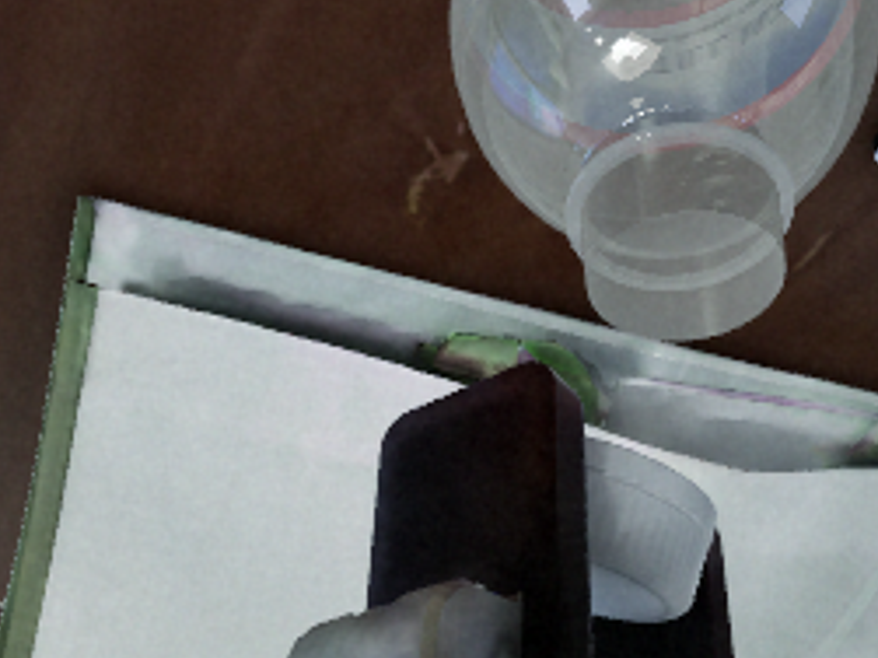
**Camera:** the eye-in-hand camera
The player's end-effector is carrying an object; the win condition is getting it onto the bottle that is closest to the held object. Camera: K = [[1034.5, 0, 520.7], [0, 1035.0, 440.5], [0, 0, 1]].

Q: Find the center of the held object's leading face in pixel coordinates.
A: (592, 484)
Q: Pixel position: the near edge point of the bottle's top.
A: (684, 209)
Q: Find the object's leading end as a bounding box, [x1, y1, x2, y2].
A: [471, 425, 718, 534]
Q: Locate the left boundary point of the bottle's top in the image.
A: (585, 289)
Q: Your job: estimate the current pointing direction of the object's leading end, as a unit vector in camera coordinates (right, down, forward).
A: [0.30, -0.89, 0.34]
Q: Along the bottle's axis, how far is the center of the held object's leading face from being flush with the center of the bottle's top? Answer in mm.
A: 27.2 mm
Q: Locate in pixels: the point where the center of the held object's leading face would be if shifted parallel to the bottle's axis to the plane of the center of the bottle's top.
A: (587, 298)
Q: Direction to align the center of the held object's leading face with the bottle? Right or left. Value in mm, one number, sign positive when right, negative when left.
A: 12.3
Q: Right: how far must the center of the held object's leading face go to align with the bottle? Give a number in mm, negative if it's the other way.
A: 12.3
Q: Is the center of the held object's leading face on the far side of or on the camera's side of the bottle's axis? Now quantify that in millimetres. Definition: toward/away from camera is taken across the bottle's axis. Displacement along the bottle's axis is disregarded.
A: Far side, 1.8 mm
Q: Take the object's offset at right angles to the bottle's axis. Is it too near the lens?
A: No
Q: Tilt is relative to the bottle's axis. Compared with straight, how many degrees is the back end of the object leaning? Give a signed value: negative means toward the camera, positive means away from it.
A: +8°
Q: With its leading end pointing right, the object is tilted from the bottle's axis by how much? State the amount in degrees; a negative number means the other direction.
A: 18
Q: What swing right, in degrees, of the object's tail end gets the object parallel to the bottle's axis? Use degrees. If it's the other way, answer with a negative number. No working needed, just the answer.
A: 18
